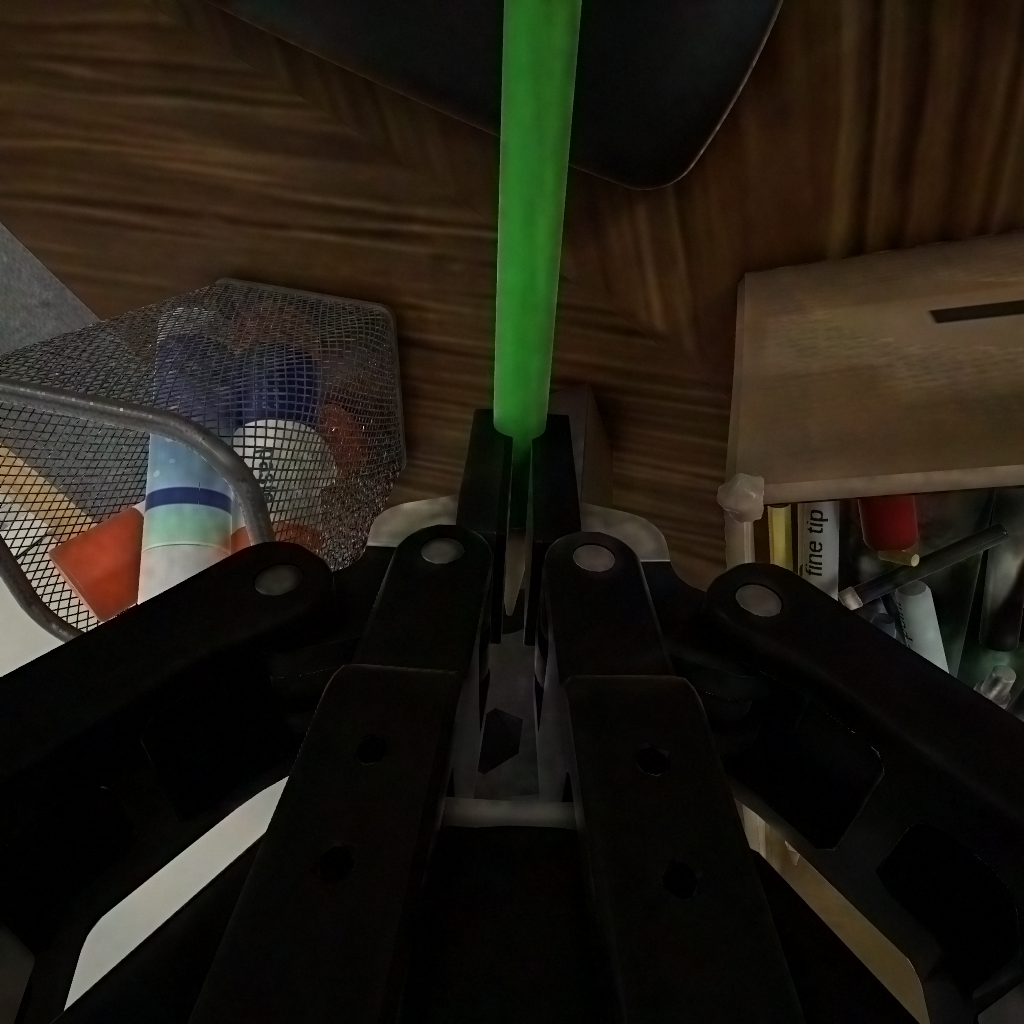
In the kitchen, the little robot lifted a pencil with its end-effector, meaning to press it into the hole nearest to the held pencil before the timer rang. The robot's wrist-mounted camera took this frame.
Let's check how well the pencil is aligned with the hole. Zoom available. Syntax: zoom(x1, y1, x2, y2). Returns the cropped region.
zoom(340, 440, 590, 690)
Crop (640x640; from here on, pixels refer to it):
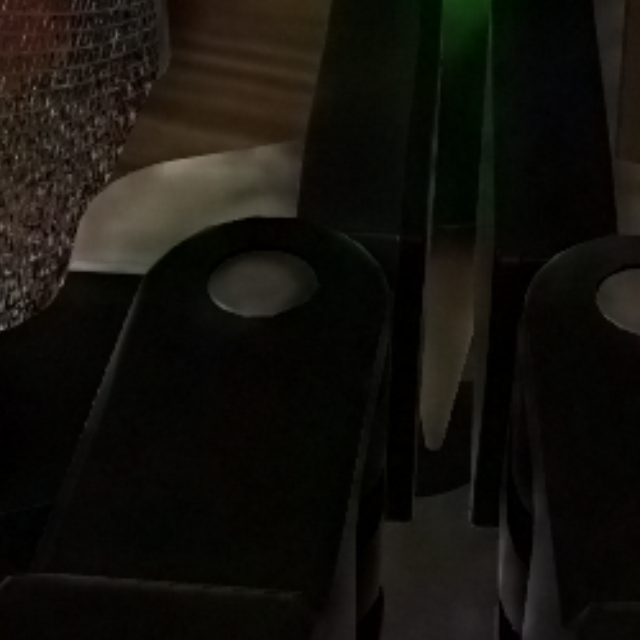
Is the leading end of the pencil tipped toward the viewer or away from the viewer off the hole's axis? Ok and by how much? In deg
away, 8 deg
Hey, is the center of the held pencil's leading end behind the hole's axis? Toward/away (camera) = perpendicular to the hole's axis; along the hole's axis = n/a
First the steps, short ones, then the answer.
Leading end at x=433, y=444, hole at x=442, y=437
Gap along the axis ≈ 2.9 mm
Pushed straight in, it lands at x=446, y=469
Its miss has a component of 30.2 px toward the viewer
Scale that way ≈ 7.73 px/mm
Offset = 30.2 / 7.73 = 3.9 mm
Answer: no
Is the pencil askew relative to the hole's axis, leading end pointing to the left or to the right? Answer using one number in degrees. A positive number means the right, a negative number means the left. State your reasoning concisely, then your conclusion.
Leading end at x=433, y=444
30 mm back along its center line: x=450, y=136
If it were straight, that would be at x=284, y=155
The difference has a component of 155.2 px to the right
At about 13.94 px/mm, that's 155.2 / 13.94 = 11.1 mm
Its back end leans asin(11.1 / 30) = 22° that way, so its leading end points to the left
Answer: -22
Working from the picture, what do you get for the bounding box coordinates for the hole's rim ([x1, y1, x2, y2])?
[368, 380, 517, 497]
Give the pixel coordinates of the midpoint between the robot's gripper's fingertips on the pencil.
x=455, y=49
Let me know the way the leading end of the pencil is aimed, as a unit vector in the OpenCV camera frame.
[-0.04, 0.82, 0.57]
